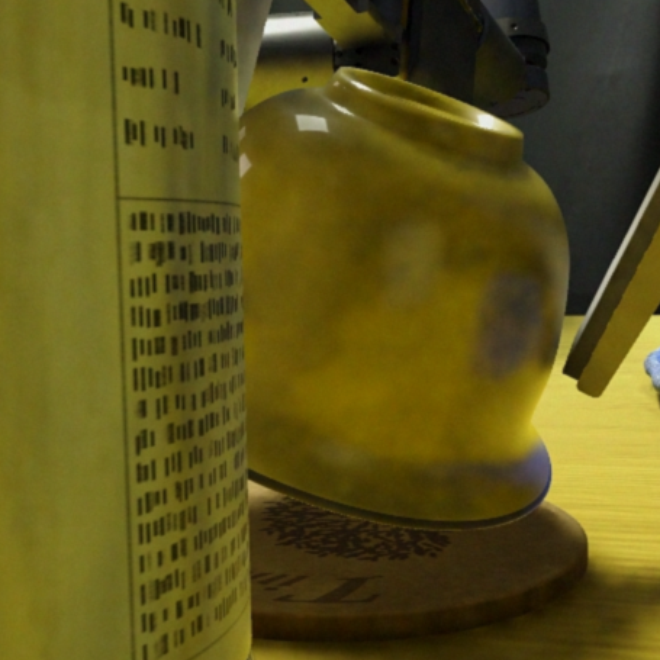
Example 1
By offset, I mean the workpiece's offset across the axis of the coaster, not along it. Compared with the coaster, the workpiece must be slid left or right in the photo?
Right

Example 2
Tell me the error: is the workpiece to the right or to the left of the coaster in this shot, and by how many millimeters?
To the left, 1 millimeter

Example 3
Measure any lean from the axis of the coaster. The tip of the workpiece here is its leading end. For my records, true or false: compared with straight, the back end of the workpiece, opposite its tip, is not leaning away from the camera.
True

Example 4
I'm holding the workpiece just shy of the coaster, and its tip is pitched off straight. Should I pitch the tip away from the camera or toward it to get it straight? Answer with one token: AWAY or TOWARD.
TOWARD

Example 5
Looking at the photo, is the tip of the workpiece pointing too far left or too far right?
It's pointing too far left.

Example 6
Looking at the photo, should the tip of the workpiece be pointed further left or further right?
It should be pointed further right.

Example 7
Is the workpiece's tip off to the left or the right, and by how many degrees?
The left, 20.6°
